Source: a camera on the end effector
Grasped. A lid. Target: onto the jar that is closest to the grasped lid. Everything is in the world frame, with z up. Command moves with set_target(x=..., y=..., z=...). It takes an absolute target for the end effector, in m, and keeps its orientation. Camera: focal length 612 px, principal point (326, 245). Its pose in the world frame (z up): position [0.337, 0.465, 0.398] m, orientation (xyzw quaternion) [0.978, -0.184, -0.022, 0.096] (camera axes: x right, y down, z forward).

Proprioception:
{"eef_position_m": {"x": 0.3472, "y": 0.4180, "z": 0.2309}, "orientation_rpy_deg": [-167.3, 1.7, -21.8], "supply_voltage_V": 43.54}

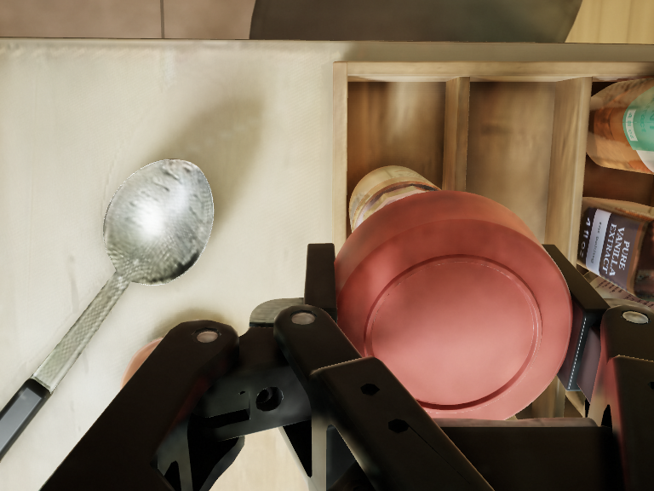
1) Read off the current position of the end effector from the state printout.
{"x": 0.3472, "y": 0.4180, "z": 0.2309}
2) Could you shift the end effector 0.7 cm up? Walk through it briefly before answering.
Now at {"x": 0.3472, "y": 0.4180, "z": 0.2309}
Move by {"x": 0.0000, "y": 0.0000, "z": 0.0070}
x: 0.3472 + 0.0000 = 0.3472
y: 0.4180 + 0.0000 = 0.4180
z: 0.2309 + 0.0070 = 0.2379
Answer: set_target(x=0.3472, y=0.4180, z=0.2379)
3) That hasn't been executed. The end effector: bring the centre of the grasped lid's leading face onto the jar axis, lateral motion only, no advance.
set_target(x=0.3528, y=0.4064, z=0.2309)
